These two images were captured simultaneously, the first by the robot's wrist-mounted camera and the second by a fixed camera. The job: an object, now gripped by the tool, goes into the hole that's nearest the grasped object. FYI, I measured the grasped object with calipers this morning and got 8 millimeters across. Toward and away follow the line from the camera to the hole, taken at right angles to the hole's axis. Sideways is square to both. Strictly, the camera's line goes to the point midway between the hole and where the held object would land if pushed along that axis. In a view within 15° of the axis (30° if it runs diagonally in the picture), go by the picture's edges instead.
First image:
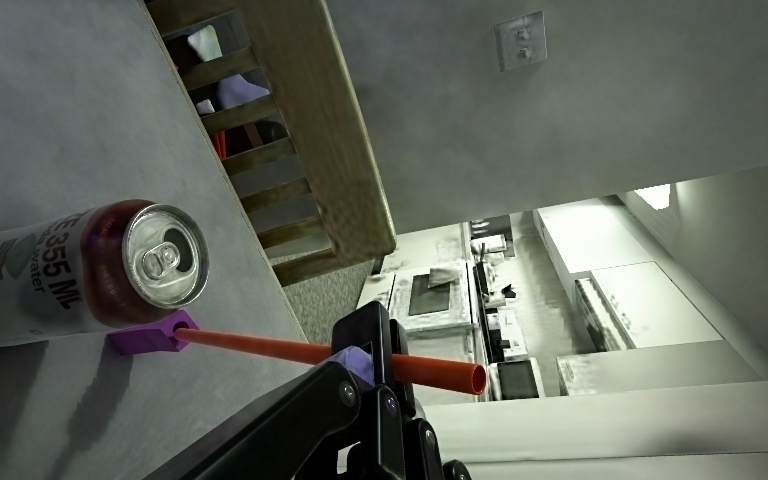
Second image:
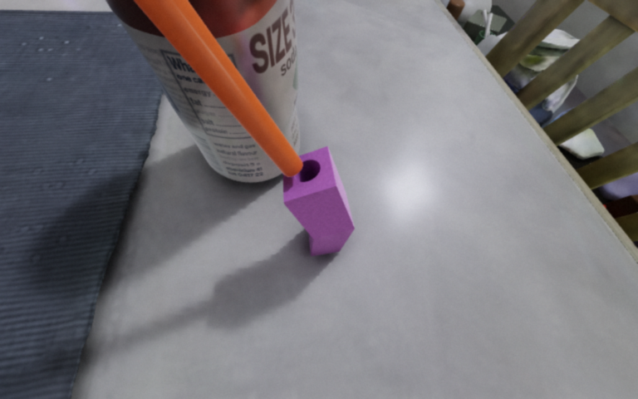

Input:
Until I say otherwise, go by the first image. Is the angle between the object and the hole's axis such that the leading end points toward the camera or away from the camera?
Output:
Away

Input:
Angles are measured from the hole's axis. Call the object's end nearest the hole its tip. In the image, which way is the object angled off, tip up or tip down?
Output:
Tip up

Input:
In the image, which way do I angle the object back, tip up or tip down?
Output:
Tip down

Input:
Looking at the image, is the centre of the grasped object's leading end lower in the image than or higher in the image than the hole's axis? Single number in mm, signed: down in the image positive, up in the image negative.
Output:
+3.1

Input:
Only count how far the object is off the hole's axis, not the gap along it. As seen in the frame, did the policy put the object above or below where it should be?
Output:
Below

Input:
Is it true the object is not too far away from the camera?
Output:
Yes

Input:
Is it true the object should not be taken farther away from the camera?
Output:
No
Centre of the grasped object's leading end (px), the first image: (180, 334)
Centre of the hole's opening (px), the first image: (181, 329)
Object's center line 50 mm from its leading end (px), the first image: (210, 338)
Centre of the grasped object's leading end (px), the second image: (293, 168)
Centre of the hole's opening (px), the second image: (306, 170)
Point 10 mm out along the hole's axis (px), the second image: (296, 151)
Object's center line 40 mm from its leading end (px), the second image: (203, 53)
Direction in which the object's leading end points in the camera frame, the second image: [0.41, 0.53, 0.75]
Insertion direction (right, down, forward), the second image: [0.31, 0.54, 0.78]
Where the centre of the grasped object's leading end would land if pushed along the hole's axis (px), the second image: (297, 175)
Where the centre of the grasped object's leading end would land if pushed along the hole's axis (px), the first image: (177, 334)
